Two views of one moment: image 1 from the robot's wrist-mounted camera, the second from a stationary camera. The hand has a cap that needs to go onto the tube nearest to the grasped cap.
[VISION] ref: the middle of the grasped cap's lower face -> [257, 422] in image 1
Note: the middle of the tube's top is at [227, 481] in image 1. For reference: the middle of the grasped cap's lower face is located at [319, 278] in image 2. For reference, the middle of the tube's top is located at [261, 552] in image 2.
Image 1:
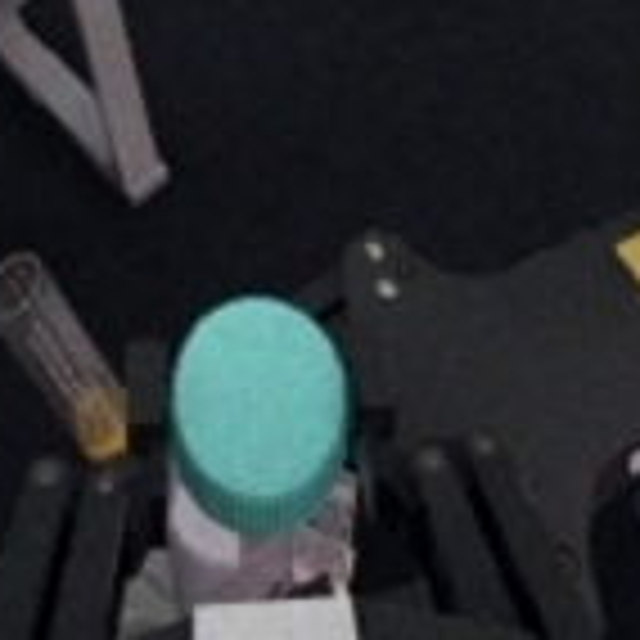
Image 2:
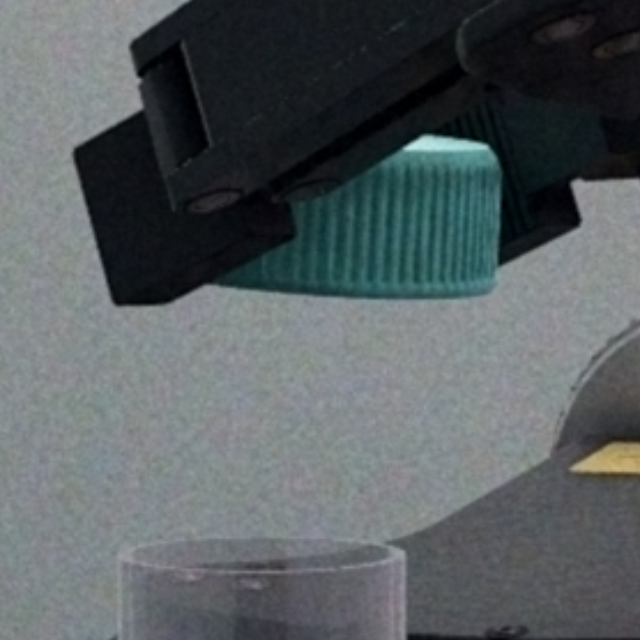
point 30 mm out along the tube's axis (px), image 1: [224, 401]
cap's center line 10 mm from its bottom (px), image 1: [258, 399]
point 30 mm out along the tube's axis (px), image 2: [259, 243]
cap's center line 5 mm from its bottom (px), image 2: [323, 227]
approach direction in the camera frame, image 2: [0.01, 1.00, 0.08]
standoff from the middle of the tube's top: 26.5 mm
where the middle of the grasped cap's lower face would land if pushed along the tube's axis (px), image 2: [320, 548]
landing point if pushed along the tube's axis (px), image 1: [257, 491]

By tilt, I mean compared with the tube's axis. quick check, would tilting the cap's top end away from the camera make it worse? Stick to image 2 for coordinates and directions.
no

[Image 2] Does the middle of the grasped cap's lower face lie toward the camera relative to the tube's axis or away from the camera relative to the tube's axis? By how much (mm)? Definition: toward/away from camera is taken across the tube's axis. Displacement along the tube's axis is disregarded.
away, 3.0 mm

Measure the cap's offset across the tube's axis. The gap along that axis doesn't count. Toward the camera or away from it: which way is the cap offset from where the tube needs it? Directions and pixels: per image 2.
Away
